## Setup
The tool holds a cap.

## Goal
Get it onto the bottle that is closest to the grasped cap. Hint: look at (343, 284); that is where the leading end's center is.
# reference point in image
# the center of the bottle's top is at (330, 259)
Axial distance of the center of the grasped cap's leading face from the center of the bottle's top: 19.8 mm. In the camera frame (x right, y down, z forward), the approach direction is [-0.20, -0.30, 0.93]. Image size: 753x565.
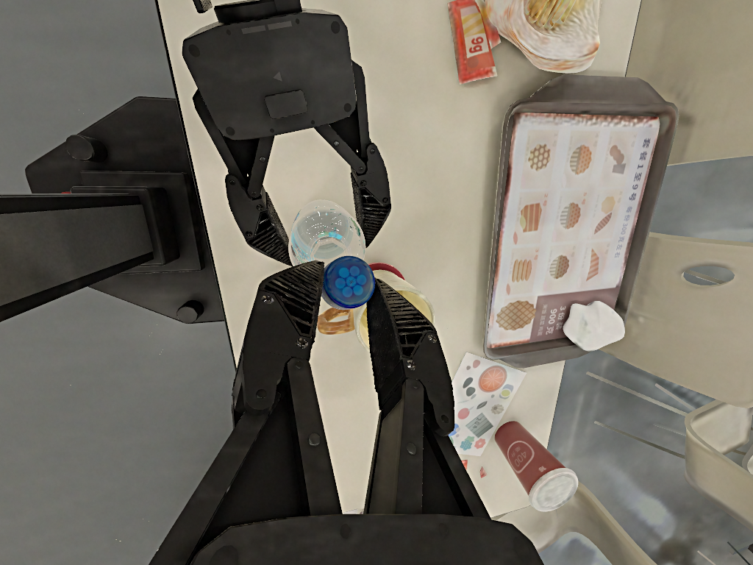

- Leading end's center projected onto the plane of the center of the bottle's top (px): (340, 275)
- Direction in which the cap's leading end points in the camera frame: [-0.36, 0.11, 0.93]

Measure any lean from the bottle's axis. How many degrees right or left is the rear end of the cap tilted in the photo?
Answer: 11° right.

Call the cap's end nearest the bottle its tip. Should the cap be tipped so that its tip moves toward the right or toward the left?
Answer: Its tip should move toward the right.

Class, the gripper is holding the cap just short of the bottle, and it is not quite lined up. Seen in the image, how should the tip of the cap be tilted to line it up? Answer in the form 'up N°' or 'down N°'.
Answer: up 23°

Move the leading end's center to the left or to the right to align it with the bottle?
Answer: Left

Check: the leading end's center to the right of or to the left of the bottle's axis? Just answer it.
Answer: Right

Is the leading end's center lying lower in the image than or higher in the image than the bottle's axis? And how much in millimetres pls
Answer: Lower, 11.5 mm

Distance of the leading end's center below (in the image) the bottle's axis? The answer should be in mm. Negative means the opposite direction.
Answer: +11.5
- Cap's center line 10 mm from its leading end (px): (348, 282)
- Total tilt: 25°
